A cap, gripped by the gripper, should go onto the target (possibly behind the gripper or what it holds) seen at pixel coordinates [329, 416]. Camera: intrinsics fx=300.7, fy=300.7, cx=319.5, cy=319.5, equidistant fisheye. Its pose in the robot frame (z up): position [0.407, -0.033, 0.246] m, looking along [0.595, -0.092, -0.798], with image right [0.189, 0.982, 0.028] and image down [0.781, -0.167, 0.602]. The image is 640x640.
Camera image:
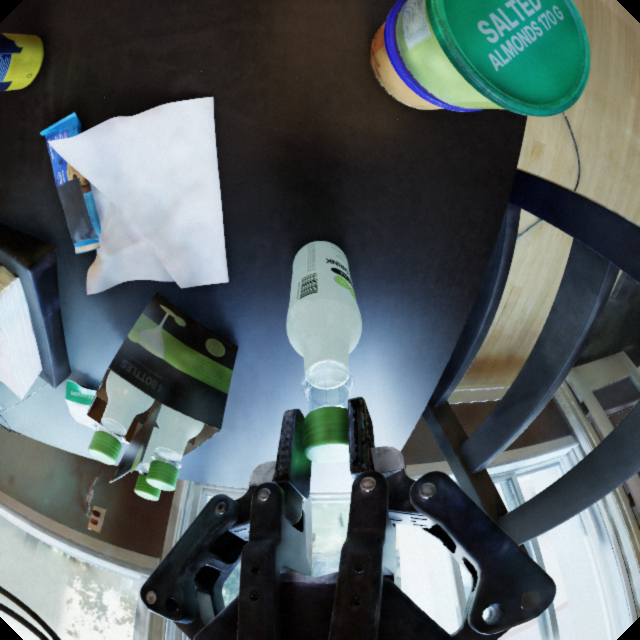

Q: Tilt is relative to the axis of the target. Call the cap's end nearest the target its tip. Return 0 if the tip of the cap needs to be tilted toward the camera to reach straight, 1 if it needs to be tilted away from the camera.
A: 1
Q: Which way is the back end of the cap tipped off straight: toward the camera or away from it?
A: The back end is tipped away from the camera.
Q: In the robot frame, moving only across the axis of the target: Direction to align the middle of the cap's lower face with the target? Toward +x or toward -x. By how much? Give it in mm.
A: +x, 2 mm
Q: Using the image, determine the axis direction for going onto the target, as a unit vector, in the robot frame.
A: [0.00, 0.00, -1.00]
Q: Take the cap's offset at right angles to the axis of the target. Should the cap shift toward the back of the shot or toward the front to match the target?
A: Toward the back
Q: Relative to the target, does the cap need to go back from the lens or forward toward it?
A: Back from the lens, 2 mm.
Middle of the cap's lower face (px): [330, 420]
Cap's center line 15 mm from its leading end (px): [331, 449]
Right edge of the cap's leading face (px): [358, 418]
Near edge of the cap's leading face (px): [330, 405]
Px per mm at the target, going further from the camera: 1.2
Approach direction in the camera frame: [-0.03, -0.60, 0.80]
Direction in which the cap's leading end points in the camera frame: [-0.01, -0.65, 0.76]
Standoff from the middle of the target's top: 4 mm
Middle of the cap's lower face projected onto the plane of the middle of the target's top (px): [330, 413]
